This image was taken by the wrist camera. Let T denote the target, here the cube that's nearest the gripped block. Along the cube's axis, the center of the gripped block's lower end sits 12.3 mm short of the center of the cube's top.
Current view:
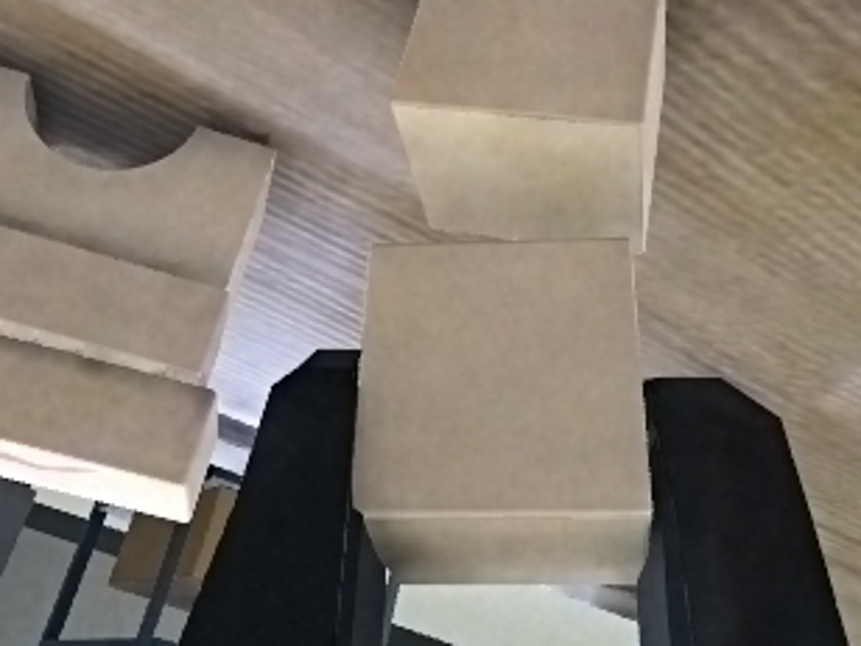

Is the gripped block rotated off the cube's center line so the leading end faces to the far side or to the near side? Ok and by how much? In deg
1° to the far side
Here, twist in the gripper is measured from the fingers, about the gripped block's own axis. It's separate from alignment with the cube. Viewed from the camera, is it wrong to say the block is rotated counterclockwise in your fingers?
No
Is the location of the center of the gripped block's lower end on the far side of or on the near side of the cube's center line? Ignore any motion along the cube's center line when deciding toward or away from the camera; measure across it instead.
Far side
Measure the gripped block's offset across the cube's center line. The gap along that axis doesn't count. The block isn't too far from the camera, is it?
Yes, it is.
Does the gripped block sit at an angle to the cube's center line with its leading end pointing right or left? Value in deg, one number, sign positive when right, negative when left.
-10
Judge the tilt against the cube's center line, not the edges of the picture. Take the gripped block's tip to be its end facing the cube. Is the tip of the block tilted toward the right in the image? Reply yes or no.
no
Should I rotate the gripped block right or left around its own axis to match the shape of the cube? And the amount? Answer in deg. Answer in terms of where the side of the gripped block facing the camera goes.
1° left
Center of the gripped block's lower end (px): (508, 293)
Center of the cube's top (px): (523, 185)
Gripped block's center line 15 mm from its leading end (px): (508, 416)
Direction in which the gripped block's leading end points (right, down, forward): [0.03, -0.80, 0.60]
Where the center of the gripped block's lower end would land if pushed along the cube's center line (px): (525, 205)
